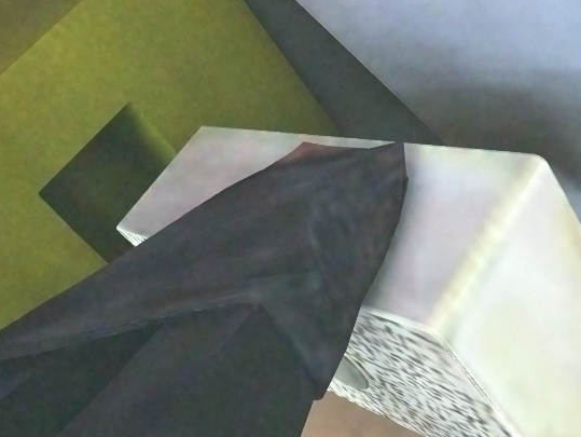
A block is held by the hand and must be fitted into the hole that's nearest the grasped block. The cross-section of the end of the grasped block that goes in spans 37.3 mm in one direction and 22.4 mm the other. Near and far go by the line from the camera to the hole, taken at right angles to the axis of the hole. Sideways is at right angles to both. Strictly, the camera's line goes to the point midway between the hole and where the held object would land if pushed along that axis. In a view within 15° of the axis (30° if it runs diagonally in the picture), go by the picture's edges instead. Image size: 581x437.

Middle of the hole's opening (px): [150, 214]
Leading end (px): [227, 243]
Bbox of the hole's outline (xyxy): [35, 100, 246, 320]
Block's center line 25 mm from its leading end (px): [312, 267]
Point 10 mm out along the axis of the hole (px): [174, 227]
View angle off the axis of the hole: 29.3°
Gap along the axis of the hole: 23.1 mm
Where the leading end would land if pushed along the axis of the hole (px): [166, 212]

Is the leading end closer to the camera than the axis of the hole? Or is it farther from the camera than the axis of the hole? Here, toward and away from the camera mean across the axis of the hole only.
Farther

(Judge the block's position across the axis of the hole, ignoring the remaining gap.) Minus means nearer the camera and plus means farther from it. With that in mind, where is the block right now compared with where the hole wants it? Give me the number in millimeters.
+3.1 mm

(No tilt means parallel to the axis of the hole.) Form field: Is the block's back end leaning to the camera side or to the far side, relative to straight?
The back end leans 3.6° to the camera side.

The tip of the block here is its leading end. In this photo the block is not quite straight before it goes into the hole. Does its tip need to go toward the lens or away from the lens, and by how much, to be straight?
Toward the lens, 3.6°

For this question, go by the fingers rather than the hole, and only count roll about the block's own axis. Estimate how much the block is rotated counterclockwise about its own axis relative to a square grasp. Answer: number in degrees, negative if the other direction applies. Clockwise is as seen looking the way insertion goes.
0.4

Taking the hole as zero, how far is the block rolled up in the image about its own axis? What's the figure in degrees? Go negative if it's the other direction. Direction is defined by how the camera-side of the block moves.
-1.1

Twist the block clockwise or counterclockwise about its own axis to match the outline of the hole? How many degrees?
1.1° clockwise

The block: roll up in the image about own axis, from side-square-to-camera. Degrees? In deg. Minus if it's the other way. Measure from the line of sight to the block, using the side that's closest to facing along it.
25.2
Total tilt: 6.9°
